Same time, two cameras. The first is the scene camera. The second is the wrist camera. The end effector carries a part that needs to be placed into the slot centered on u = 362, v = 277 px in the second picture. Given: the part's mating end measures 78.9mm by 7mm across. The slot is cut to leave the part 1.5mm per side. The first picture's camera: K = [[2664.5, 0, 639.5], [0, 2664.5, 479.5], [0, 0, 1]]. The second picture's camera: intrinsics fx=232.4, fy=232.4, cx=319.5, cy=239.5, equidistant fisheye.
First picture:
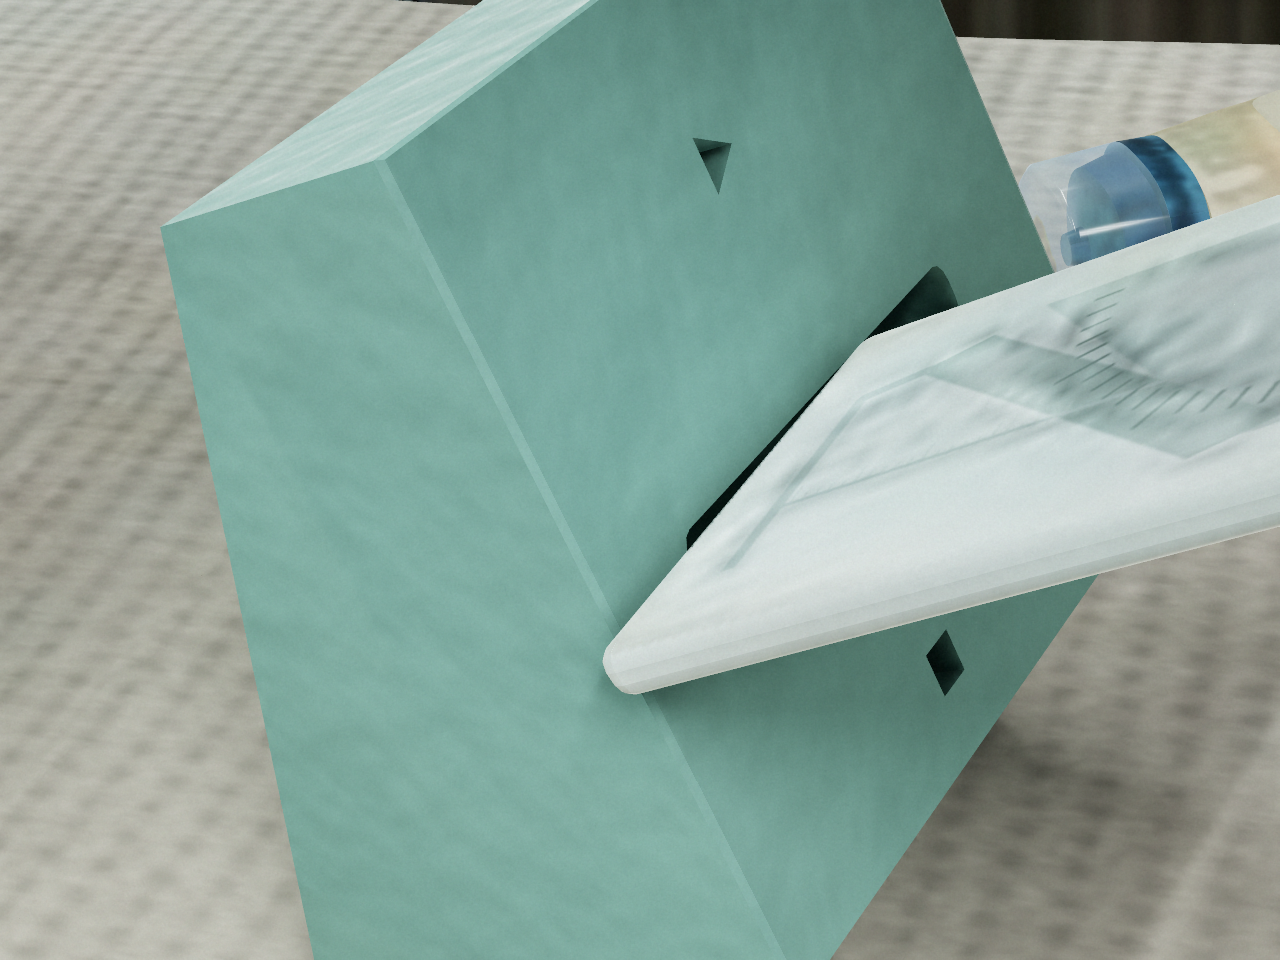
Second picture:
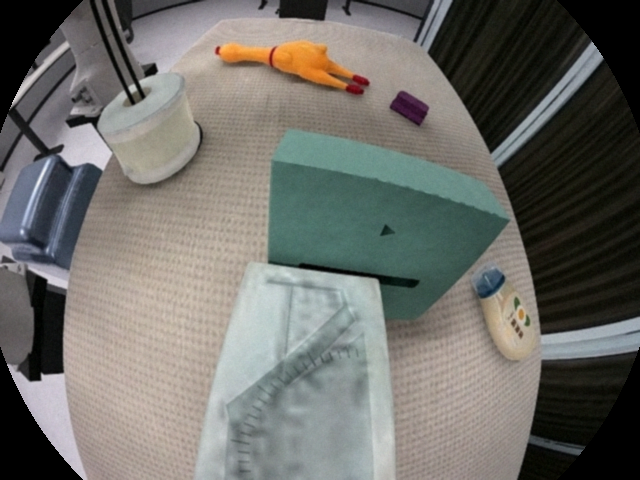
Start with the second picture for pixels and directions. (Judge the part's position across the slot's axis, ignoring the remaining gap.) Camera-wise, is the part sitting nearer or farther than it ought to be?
nearer
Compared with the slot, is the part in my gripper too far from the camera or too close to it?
It's too close to the camera.
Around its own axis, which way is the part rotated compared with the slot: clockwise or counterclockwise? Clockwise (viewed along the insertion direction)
counterclockwise
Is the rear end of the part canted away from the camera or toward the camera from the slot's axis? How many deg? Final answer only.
toward, 6°
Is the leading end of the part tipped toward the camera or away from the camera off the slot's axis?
away
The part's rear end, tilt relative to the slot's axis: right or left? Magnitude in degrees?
right, 1°
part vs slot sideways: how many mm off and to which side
29.5 mm, left
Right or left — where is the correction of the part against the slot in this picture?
Right
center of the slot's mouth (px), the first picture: [833, 419]
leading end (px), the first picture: [747, 507]
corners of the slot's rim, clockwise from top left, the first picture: [939, 259], [964, 317], [711, 604], [679, 539]
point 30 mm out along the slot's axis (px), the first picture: [1015, 384]
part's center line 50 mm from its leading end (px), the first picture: [1056, 413]
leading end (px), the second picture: [314, 272]
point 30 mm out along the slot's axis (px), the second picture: [364, 320]
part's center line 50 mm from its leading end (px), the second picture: [306, 351]
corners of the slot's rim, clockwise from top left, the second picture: [298, 262], [421, 280], [414, 288], [297, 272]
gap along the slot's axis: 4.4 mm
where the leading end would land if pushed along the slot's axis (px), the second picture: [314, 266]
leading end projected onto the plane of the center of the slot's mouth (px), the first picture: [721, 511]
